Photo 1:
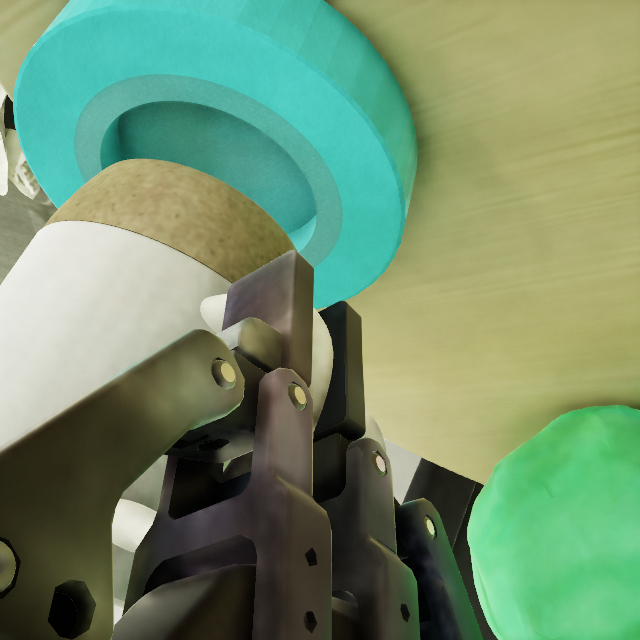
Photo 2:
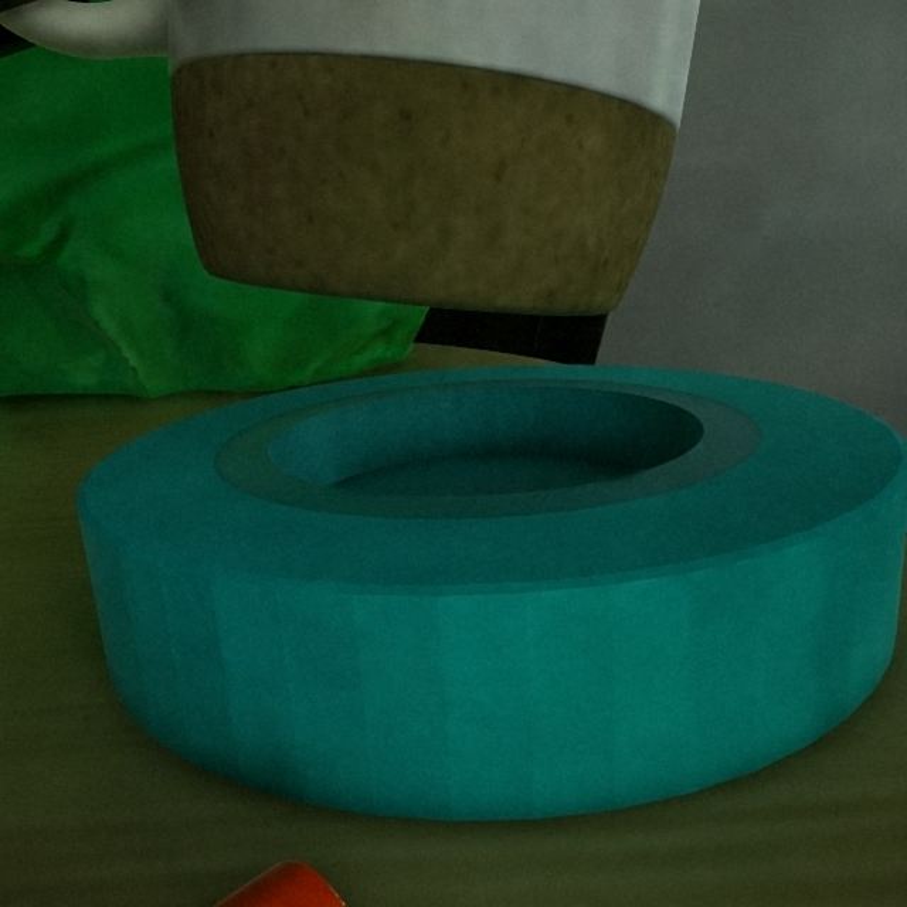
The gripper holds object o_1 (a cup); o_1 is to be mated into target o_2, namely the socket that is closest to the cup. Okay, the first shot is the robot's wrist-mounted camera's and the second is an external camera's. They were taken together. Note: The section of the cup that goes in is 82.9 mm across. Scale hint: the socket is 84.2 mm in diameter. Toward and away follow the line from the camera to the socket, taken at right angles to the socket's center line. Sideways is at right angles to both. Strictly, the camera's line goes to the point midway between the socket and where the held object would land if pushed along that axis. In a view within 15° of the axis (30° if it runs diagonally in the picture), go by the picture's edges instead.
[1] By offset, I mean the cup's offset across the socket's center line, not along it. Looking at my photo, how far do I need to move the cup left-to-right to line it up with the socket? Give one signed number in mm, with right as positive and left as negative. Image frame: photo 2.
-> +11.9 mm
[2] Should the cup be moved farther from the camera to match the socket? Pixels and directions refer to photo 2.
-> Yes
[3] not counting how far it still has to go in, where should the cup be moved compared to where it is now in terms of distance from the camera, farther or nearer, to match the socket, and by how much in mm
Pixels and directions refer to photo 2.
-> farther, 4.1 mm
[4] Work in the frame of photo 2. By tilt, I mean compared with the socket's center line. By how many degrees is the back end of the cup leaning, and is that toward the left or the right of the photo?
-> 9°, toward the right.
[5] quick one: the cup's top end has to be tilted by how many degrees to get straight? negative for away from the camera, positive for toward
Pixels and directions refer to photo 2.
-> +2°
